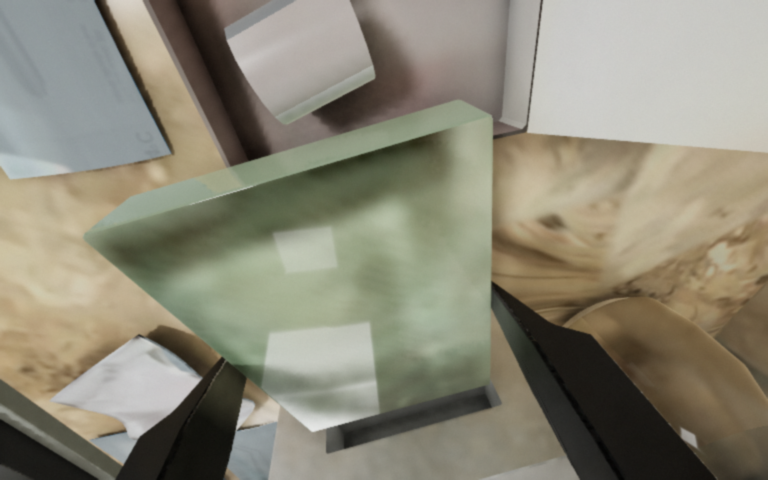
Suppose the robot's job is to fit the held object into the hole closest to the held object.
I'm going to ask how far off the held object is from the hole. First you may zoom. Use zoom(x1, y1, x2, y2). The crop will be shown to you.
zoom(130, 20, 590, 480)
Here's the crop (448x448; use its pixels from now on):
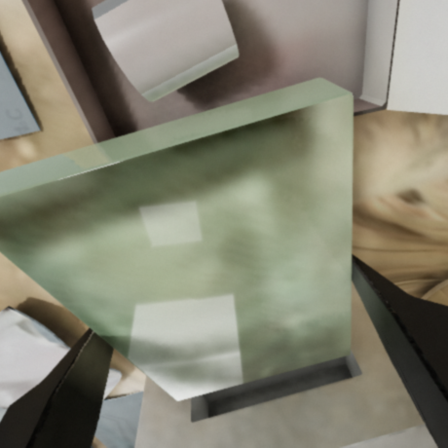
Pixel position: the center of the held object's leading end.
[260, 360]
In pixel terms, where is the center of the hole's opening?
[272, 378]
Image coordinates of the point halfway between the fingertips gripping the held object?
[225, 269]
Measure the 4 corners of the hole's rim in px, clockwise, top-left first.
[191, 381], [345, 337], [363, 374], [190, 423]
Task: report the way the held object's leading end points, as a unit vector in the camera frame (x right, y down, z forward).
[0.23, 0.76, 0.61]
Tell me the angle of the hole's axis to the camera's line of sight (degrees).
24.9
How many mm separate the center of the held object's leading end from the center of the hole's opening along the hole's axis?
13.6 mm
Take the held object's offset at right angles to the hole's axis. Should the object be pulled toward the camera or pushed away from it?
pulled
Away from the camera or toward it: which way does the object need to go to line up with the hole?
toward
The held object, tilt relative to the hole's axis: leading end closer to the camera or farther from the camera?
Farther
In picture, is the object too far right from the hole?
No
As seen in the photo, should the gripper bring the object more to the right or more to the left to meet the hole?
It should bring it more to the right.
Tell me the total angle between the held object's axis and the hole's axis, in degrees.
4.0
